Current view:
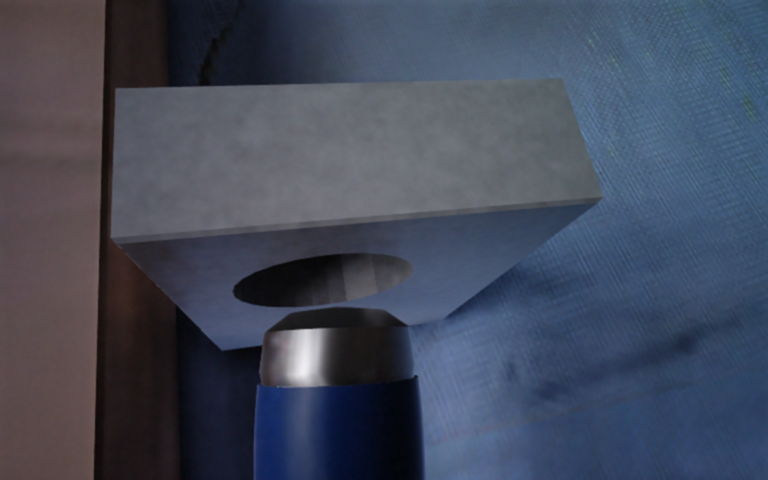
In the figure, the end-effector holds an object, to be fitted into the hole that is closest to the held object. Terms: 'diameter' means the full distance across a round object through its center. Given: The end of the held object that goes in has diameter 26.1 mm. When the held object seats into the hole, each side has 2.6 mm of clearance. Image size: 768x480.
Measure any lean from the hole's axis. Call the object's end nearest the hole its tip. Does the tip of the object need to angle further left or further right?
Further left
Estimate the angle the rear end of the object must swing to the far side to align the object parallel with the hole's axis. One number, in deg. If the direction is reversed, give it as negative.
-8
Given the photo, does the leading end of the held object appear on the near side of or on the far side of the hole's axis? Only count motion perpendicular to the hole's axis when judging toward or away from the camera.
near side
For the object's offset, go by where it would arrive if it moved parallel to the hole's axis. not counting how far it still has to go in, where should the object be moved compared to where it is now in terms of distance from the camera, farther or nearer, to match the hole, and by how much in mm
farther, 2 mm
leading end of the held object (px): (337, 306)
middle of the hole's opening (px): (325, 284)
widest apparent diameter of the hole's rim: 182 px
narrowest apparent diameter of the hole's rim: 49 px
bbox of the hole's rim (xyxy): [232, 253, 413, 307]
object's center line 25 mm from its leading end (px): (341, 463)
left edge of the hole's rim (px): (234, 296)
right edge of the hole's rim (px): (412, 272)
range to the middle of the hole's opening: 8.5 cm
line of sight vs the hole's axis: 75°
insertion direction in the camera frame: [-0.16, -0.93, 0.34]
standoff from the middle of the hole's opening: 5 mm
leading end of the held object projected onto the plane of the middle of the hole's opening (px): (334, 280)
